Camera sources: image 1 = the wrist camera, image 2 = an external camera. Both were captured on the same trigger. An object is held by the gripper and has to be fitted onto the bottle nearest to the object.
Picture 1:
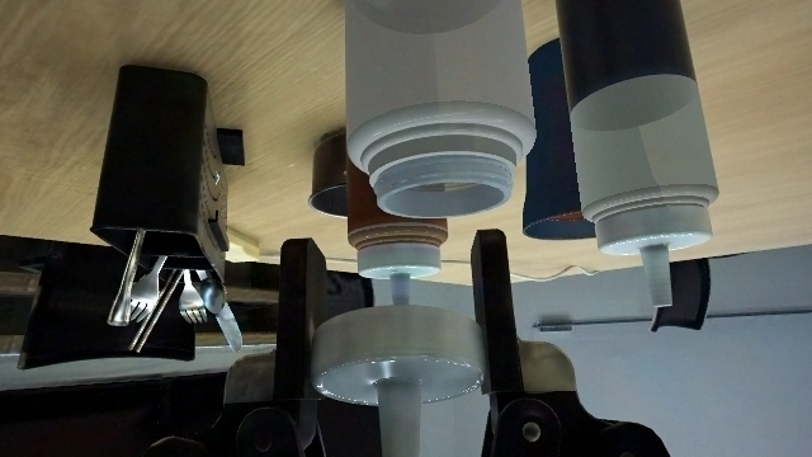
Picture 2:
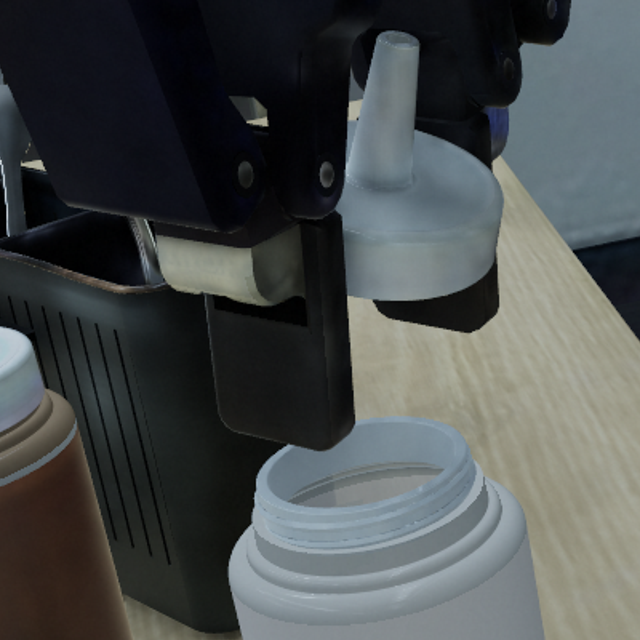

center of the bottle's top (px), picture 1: (443, 201)
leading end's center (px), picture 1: (398, 339)
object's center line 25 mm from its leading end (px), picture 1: (400, 454)
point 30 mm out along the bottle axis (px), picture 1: (451, 322)
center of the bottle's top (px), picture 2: (361, 461)
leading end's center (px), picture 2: (370, 235)
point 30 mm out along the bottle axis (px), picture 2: (326, 286)
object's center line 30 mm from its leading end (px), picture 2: (396, 60)
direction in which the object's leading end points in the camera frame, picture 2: [-0.19, 0.84, 0.51]
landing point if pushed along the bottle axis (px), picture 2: (405, 426)
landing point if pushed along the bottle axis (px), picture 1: (392, 204)
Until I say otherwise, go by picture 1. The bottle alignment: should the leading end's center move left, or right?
right
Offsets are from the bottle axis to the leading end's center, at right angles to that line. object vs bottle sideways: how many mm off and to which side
13.0 mm, left
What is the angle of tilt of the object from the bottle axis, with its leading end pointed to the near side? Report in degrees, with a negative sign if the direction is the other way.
-20
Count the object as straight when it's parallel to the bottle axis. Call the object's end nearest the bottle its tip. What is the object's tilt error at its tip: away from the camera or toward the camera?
The tip is off by 20° away from the camera.
